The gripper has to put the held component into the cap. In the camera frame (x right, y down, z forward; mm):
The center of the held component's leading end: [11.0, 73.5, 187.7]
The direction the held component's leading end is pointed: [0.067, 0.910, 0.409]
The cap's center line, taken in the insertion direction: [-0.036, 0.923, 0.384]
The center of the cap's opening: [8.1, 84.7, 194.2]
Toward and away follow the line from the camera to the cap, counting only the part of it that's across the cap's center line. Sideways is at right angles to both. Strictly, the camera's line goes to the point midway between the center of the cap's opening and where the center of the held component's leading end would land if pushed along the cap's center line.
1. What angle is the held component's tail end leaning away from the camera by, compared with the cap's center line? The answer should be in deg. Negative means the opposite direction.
-2
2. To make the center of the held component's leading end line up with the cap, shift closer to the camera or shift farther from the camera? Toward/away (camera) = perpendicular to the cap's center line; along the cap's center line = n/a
farther
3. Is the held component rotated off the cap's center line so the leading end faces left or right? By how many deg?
6° right
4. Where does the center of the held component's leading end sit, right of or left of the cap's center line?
right
